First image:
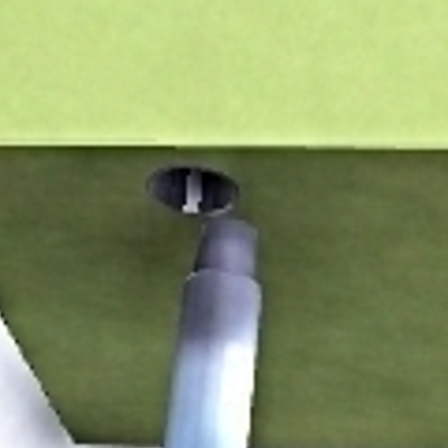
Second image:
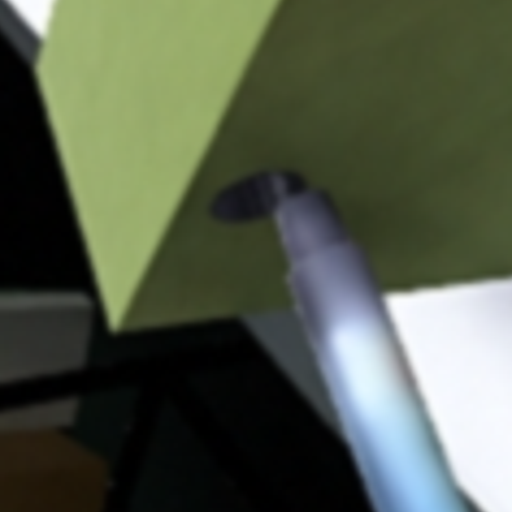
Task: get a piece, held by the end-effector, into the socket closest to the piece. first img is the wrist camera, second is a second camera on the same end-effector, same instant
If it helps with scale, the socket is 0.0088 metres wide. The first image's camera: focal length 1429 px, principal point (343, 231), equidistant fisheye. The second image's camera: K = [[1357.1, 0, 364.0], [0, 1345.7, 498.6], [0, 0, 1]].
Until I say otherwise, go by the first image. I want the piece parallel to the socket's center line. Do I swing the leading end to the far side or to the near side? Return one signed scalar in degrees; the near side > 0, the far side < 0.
-4

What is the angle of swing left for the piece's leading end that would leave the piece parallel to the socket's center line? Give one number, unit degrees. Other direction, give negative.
1

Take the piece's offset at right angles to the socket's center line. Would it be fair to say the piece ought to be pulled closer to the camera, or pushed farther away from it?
pulled

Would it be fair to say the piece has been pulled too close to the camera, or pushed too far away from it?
pushed
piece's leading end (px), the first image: (228, 229)
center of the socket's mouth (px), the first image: (192, 190)
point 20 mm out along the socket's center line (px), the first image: (172, 365)
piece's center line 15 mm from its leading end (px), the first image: (214, 364)
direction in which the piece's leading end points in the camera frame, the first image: [0.07, -0.89, 0.45]
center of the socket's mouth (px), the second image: (258, 197)
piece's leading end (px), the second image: (302, 204)
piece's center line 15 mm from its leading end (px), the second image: (356, 342)
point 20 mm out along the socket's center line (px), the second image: (317, 379)
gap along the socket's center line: 3.2 mm
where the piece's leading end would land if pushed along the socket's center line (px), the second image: (293, 175)
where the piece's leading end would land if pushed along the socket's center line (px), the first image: (231, 203)

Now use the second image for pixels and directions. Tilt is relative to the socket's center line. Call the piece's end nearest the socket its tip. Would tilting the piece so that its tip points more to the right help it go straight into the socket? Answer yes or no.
yes

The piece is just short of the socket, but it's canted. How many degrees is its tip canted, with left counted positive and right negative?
+3°

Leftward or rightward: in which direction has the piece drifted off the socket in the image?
Rightward
